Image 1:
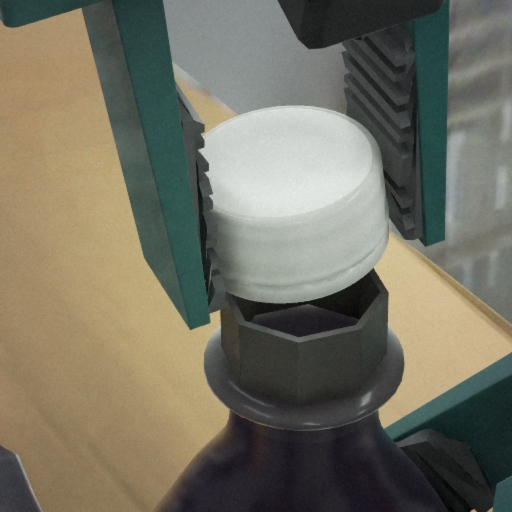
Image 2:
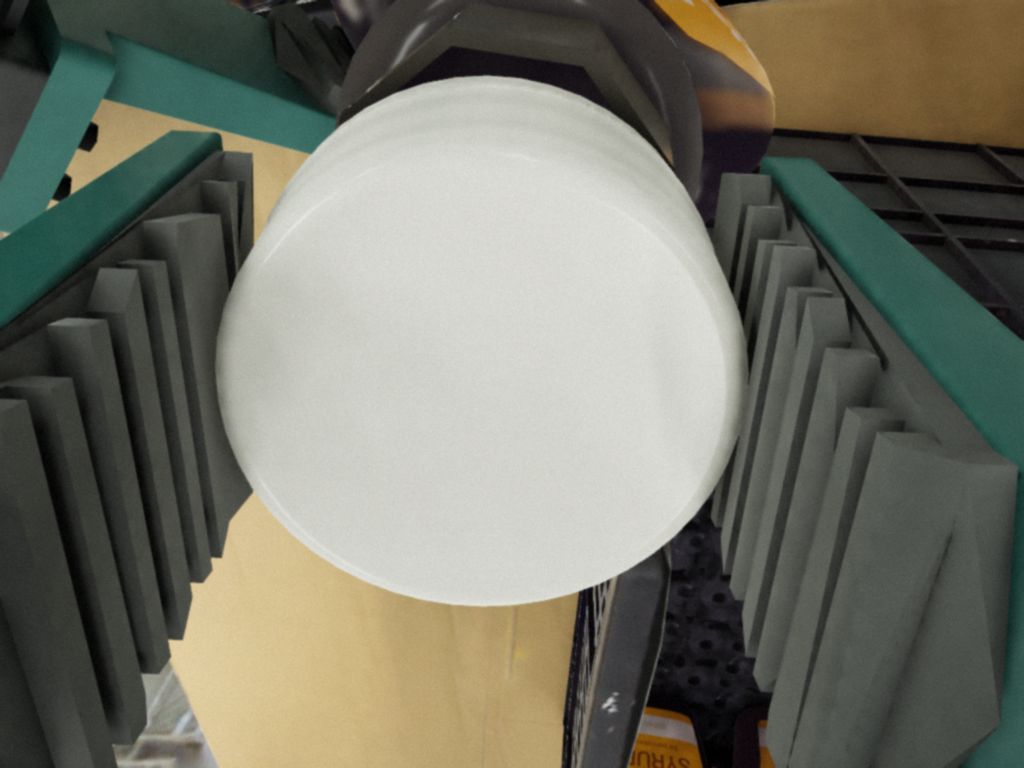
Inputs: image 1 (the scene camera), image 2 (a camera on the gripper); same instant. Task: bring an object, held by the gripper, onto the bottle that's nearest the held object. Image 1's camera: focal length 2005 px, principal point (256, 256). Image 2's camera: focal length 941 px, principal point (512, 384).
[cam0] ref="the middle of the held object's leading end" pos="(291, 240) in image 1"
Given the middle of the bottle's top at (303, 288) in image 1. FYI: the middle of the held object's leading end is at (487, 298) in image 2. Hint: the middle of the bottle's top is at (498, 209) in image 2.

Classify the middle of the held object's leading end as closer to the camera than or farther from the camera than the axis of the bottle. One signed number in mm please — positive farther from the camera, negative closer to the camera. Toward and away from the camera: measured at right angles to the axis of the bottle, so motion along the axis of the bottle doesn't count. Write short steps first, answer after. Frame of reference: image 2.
Image 2: leading end at (487, 298), bottle at (498, 209)
Image 1: leading end at (291, 240), bottle at (303, 288)
Let g be the gap along the axis, d the offset away from image 2's camera, and s the offset to the right in image 2
s ≈ 1.7 mm
In image 2 it looks 7.3 mm out along the axis: 0.34 g + 0.94 d - 0.03 s = 7.3
In image 1 it looks 9.0 mm out along the axis: 0.79 g + 0.61 d - 0.08 s = 9.0
Solving: g = 7.7 mm, d = 5.0 mm
So: 5.0
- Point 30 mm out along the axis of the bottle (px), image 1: (305, 156)
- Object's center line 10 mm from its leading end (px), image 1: (285, 198)
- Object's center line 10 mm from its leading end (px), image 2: (485, 352)
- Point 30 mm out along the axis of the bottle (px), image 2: (438, 364)
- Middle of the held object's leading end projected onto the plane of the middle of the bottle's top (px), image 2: (499, 264)
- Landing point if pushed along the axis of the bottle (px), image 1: (290, 273)

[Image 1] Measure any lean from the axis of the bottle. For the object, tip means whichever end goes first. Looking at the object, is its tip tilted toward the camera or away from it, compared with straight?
away

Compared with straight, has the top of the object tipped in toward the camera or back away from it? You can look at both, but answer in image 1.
It has tipped 3 degrees in toward the camera.
